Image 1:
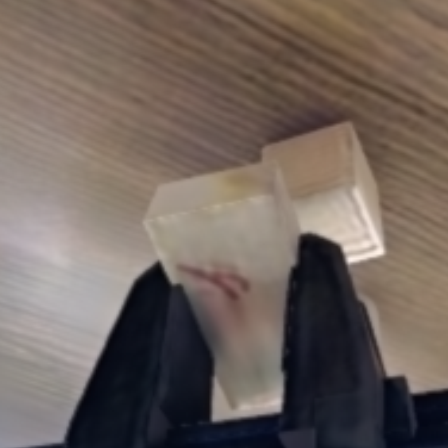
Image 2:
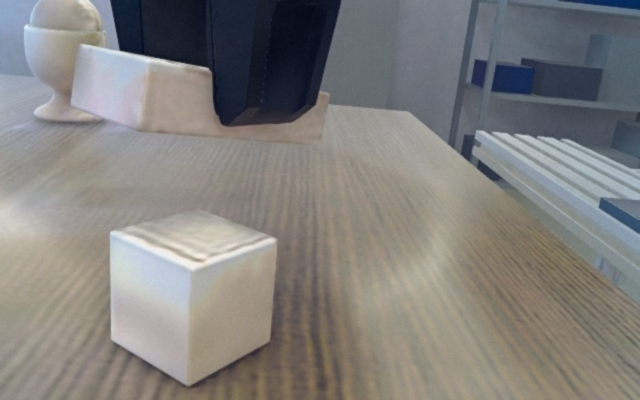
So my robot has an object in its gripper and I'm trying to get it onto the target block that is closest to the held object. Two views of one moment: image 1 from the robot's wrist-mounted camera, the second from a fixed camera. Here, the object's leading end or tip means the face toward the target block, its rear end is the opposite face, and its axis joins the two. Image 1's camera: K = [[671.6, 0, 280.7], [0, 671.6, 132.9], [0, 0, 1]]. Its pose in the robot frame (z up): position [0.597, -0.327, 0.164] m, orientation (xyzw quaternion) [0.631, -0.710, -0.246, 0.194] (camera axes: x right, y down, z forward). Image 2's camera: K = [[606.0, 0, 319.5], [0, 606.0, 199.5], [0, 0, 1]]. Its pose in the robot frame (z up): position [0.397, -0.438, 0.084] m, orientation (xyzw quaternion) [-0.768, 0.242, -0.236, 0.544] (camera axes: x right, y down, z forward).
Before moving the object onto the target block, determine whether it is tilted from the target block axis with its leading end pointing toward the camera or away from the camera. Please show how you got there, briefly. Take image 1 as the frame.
Leading end at x=255, y=271
10 mm back along its center line: x=251, y=299
If it were straight, that would be at x=253, y=304
The difference has a component of 4.0 px toward the camera
At about 2.81 px/mm, that's 4.0 / 2.81 = 1.4 mm
Its rear end leans asin(1.4 / 10) = 8° that way, so its leading end points away from the camera
Final answer: away
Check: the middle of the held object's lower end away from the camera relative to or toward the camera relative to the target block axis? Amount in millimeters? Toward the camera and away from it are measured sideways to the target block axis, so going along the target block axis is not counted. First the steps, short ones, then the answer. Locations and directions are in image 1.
Image 1: leading end at x=255, y=271, target block at x=322, y=233
Image 2: leading end at x=206, y=128, target block at x=196, y=234
Let g be the gap along the axis, d the offset away from image 1's camera, and s the offset to the right in image 1
s ≈ -17.0 mm
In image 1 it looks 9.0 mm out along the axis: 0.71 g + 0.71 d + 0.05 s = 9.0
In image 2 it looks 27.2 mm out along the axis: 0.93 g - 0.13 d - 0.34 s = 27.2
Solving: g = 21.9 mm, d = -8.0 mm
Final answer: toward, 8.0 mm
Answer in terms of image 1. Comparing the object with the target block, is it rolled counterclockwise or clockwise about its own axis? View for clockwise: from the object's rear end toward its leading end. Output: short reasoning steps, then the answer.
Across its leading end, its midline runs from x=201, y=281 to x=312, y=261
Matched to the target block, that would run from x=203, y=285 to x=311, y=257
So it's rolled about 5° clockwise
Final answer: clockwise
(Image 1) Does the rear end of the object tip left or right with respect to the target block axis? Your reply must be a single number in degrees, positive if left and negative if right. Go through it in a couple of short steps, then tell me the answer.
Leading end at x=255, y=271
10 mm back along its center line: x=251, y=299
If it were straight, that would be at x=253, y=304
The difference has a component of 1.6 px left
At about 4.29 px/mm, that's 1.6 / 4.29 = 0.4 mm
Its rear end leans asin(0.4 / 10) = 2° that way, so its leading end points right
Final answer: 2
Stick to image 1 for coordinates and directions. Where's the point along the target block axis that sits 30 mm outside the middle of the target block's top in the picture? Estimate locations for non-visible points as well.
x=324, y=322
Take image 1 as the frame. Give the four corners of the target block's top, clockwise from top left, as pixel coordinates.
x=254, y=211, x=355, y=183, x=387, y=255, x=293, y=278
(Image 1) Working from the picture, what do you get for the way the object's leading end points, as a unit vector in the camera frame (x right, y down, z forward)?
[0.07, -0.47, 0.88]
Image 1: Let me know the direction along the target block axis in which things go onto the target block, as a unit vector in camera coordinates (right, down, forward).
[0.04, -0.59, 0.80]
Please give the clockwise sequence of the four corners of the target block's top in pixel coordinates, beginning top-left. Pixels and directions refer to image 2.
x=107, y=230, x=199, y=207, x=280, y=237, x=192, y=269
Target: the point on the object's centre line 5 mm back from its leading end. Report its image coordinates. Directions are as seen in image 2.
x=209, y=109
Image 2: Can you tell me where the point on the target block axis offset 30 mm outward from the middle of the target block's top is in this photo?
x=201, y=109
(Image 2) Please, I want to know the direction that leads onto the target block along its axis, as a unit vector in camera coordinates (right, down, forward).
[-0.10, 0.95, 0.30]
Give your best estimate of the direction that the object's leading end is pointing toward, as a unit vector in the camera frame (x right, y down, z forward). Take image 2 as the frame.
[-0.20, 0.96, 0.19]
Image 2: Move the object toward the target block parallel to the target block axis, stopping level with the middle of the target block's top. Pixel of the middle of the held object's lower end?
x=202, y=209
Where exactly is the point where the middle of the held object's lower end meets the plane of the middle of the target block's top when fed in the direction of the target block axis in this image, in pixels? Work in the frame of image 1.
x=261, y=210
